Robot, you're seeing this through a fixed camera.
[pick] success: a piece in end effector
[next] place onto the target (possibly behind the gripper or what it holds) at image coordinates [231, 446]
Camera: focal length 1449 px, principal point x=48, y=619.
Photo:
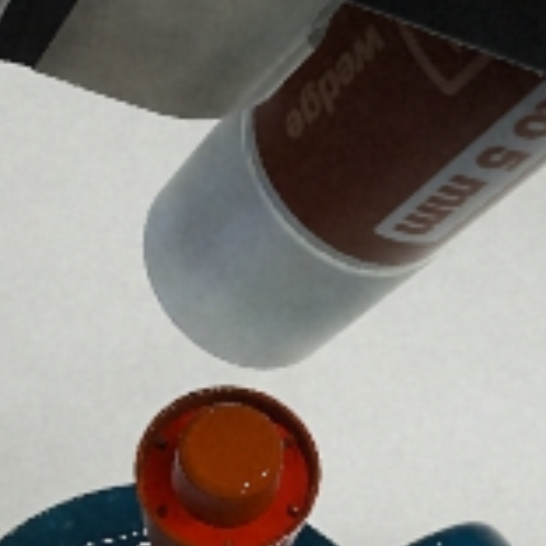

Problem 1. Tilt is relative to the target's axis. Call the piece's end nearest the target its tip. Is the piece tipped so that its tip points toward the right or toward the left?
Its tip points toward the left.
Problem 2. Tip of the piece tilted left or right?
Left
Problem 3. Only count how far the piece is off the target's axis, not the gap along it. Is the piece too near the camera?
No
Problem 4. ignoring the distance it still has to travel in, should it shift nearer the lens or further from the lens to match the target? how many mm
nearer the lens, 3.2 mm
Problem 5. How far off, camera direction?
3.2 mm too far from the camera.
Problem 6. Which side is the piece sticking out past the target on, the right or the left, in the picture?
left
